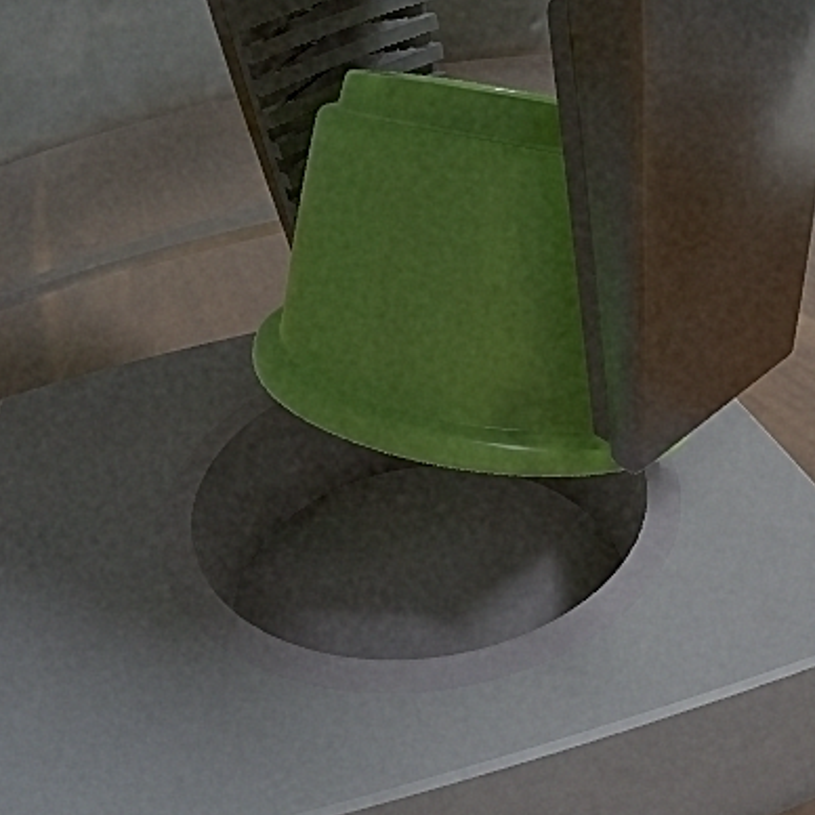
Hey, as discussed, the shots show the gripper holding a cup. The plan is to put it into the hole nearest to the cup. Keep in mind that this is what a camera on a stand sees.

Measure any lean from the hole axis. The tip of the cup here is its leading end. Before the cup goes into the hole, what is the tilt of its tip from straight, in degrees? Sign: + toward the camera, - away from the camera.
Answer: +9°

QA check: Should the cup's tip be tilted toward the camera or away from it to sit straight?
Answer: The tip should be tilted 9° away from the camera.

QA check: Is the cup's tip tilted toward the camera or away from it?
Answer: The tip is tilted 9° toward the camera.

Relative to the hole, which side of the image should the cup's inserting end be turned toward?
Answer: Right

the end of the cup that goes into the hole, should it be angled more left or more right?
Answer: right

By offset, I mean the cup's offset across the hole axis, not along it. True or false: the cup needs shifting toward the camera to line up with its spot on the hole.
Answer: True

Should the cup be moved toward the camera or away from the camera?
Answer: toward the camera

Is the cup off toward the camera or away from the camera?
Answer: away from the camera

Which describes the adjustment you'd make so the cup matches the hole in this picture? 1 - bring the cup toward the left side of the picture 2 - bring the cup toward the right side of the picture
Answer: 1

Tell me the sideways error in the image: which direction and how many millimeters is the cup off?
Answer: Right, 7.7 mm

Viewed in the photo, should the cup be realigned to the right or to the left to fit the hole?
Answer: Left
